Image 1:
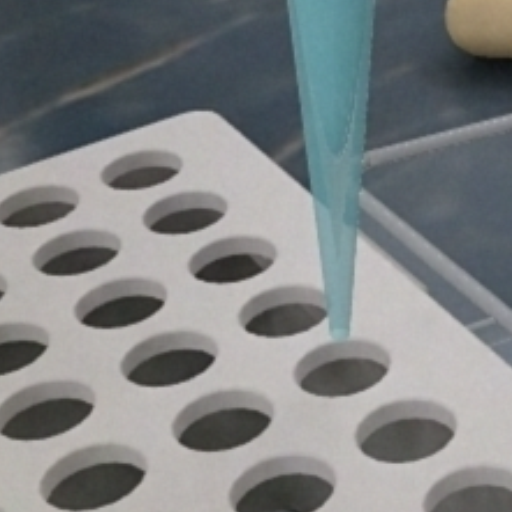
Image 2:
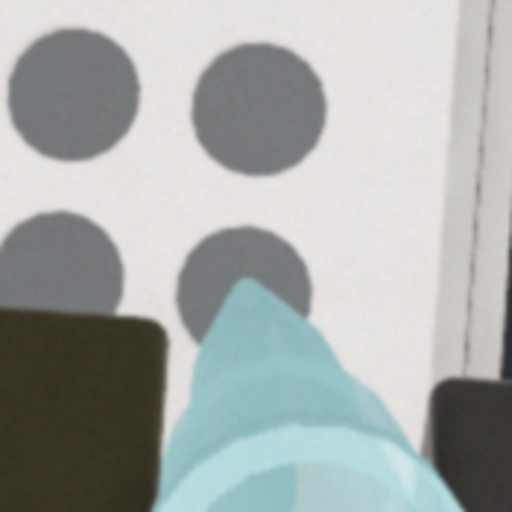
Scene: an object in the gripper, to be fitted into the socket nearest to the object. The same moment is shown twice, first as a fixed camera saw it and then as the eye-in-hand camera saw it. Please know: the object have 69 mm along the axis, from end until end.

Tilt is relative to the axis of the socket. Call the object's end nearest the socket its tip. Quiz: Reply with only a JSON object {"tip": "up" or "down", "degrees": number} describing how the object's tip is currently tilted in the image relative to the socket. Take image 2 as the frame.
{"tip": "up", "degrees": 6.4}
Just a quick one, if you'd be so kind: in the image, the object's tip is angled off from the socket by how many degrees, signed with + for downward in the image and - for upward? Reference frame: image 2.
-6.4°
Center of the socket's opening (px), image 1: (342, 366)
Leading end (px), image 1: (340, 334)
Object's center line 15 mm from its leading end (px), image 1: (335, 182)
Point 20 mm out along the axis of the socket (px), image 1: (309, 156)
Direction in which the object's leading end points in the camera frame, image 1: [-0.08, 0.84, 0.53]
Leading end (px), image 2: (247, 292)
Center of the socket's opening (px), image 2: (242, 294)
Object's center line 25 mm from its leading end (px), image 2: (261, 356)
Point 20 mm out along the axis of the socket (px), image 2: (231, 295)
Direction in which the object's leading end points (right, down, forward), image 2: [-0.03, -0.04, 1.00]
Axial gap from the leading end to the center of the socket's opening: 3 mm
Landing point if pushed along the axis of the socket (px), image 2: (248, 292)
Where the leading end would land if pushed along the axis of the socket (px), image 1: (344, 364)
